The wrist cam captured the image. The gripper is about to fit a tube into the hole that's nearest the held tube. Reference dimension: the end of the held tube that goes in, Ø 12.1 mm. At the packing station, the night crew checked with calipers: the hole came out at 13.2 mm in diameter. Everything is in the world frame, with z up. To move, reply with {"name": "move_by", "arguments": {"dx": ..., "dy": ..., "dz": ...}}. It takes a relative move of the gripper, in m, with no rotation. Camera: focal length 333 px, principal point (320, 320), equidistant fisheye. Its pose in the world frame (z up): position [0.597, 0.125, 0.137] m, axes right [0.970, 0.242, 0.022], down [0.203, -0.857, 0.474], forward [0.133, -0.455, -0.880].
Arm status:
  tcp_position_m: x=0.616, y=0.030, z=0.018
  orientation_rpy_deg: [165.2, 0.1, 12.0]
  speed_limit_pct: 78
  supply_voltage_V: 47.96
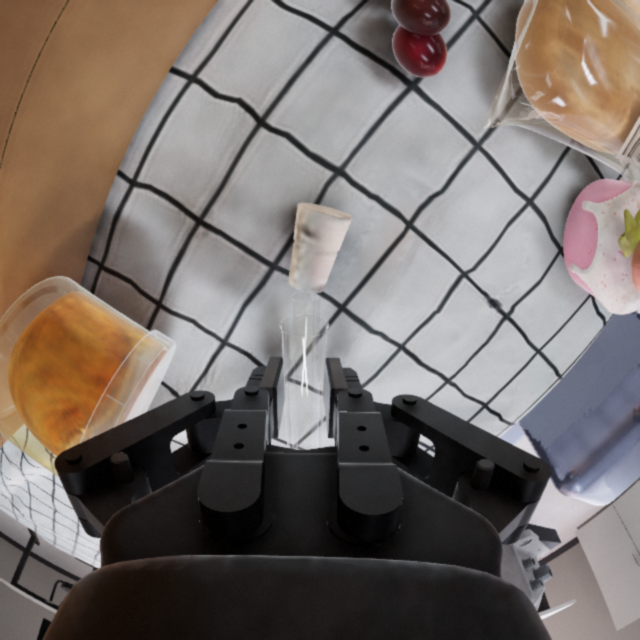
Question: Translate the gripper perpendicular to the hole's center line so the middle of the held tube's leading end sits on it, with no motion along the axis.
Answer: {"name": "move_by", "arguments": {"dx": 0.000, "dy": 0.000, "dz": -0.003}}
